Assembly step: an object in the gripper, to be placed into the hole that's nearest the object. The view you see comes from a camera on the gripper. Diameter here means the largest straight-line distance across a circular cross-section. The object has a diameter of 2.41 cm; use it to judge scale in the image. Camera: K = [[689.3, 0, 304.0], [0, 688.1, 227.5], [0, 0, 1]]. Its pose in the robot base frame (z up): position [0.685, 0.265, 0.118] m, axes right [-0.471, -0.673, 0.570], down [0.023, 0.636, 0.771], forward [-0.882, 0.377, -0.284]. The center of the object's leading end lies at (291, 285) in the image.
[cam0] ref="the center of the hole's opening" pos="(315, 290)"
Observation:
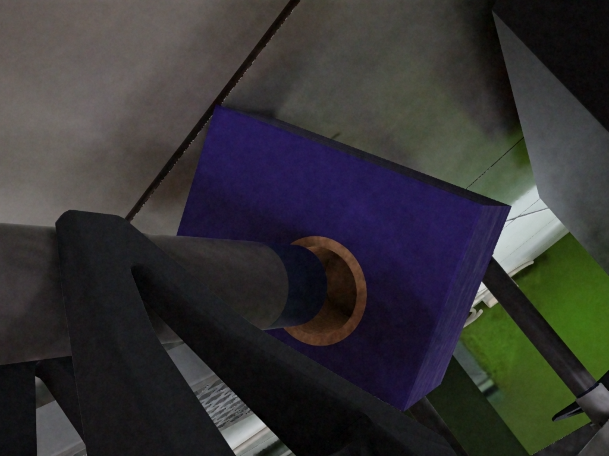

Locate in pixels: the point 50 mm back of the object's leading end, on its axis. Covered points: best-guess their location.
(182, 288)
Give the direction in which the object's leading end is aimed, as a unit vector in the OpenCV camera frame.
[0.49, 0.06, 0.87]
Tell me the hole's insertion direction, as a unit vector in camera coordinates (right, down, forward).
[0.47, -0.02, 0.88]
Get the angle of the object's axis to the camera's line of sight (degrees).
31 deg
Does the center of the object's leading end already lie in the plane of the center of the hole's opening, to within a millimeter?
no
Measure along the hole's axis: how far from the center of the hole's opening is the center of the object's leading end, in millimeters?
20 mm
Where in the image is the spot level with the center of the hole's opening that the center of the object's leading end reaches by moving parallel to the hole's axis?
(322, 279)
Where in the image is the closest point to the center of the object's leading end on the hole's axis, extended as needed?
(285, 297)
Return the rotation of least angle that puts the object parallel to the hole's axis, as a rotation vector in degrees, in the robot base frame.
[0, -5, 2]
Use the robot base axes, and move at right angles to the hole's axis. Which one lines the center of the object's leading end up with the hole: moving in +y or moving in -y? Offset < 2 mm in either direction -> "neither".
+y
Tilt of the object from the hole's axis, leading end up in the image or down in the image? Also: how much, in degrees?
down, 5 deg
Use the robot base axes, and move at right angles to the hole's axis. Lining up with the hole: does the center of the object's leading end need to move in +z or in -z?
+z
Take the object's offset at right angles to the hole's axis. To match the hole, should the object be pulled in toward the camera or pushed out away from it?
Pushed out
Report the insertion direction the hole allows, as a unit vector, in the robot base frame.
[-1.00, 0.00, 0.00]
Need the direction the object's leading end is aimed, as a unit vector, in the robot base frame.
[-1.00, 0.03, 0.08]
